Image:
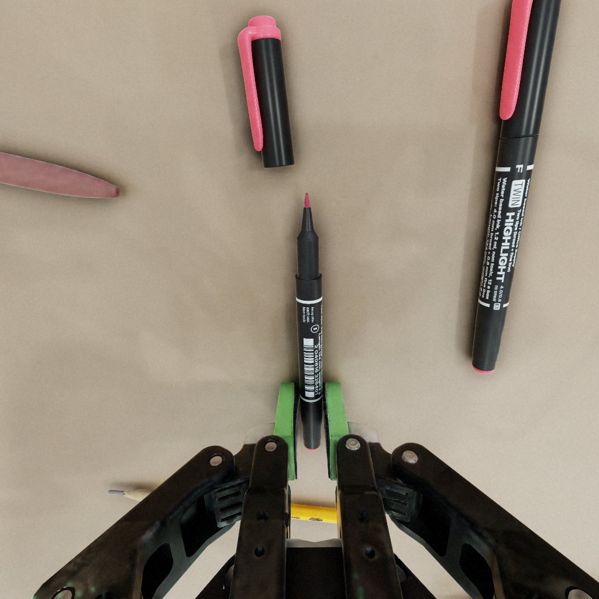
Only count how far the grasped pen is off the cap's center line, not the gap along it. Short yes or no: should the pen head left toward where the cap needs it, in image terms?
Yes

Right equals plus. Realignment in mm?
-8.6 mm

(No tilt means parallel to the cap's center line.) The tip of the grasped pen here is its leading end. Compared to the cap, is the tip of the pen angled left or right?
Right.

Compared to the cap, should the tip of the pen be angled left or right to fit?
Left.
